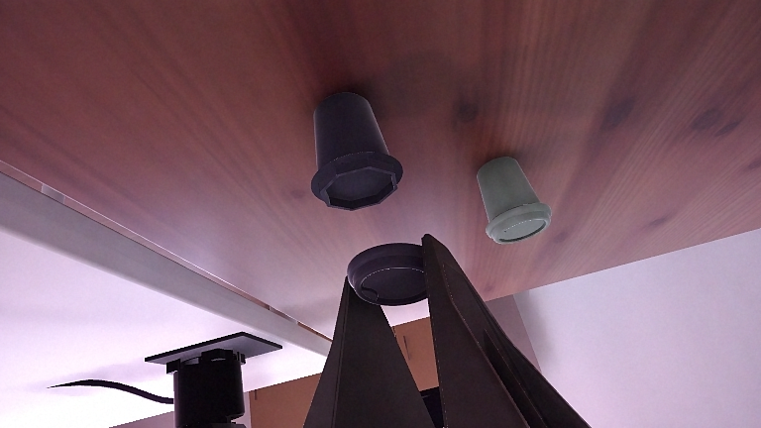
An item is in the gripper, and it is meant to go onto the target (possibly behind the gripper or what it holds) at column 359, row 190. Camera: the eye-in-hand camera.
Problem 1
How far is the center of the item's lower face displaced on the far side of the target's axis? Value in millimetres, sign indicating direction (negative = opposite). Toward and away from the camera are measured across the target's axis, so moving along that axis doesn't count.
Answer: 12.4
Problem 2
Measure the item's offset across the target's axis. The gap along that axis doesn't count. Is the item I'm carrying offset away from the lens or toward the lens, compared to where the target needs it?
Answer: It's offset away from the lens.
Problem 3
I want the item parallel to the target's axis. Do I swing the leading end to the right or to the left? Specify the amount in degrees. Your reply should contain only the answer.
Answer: left, 9°
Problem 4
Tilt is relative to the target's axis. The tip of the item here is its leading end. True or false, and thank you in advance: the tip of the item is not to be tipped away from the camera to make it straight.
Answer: True
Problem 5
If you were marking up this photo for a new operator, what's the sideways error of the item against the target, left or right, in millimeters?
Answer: Right, 6.2 mm
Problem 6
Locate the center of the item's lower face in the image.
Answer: (395, 270)
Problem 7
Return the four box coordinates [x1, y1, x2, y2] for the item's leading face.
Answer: [347, 242, 444, 293]
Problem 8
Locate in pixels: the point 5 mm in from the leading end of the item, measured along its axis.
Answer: (396, 281)
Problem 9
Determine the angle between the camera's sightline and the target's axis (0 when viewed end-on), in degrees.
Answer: 59°
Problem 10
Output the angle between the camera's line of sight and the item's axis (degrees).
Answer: 59°
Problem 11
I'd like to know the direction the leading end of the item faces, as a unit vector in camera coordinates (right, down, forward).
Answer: [-0.04, -0.78, 0.62]
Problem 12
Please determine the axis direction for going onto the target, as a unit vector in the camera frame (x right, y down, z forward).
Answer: [-0.21, -0.87, 0.45]
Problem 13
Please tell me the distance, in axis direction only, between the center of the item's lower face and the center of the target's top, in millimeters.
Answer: 29.5 mm
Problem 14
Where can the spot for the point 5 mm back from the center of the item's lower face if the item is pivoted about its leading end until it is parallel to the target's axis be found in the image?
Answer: (398, 282)
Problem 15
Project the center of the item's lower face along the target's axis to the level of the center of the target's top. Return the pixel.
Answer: (378, 202)
